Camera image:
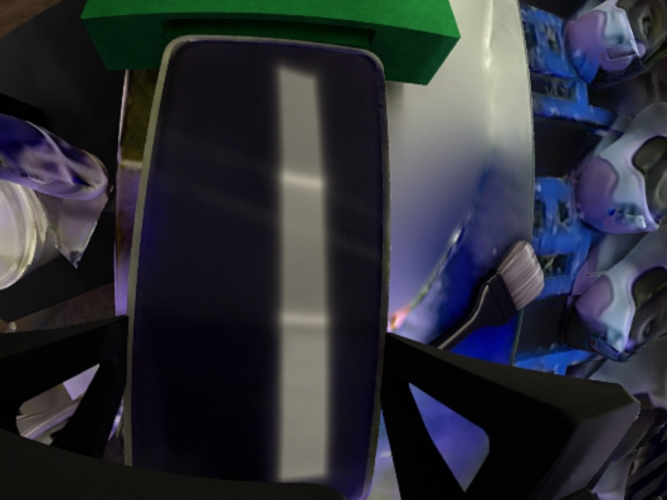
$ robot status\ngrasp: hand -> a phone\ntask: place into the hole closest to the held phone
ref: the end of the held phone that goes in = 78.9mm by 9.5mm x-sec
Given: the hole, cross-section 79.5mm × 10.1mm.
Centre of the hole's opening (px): [268, 29]
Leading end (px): [275, 44]
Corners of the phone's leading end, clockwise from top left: [178, 32], [372, 48], [365, 61], [182, 46]
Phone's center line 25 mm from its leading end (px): [271, 104]
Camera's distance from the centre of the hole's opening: 14.3 cm
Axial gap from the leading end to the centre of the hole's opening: 0.55 cm
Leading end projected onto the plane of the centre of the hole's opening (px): [275, 33]
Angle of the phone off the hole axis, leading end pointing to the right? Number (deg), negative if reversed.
1.7
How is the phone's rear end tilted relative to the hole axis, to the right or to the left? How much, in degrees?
1.7° left
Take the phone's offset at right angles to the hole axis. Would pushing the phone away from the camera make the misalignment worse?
Yes
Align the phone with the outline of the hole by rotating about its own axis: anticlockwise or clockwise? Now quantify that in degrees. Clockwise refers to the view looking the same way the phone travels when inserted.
0.5° anticlockwise
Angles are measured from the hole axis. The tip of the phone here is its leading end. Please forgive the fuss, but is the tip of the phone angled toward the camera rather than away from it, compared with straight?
Yes
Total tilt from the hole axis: 5.0°
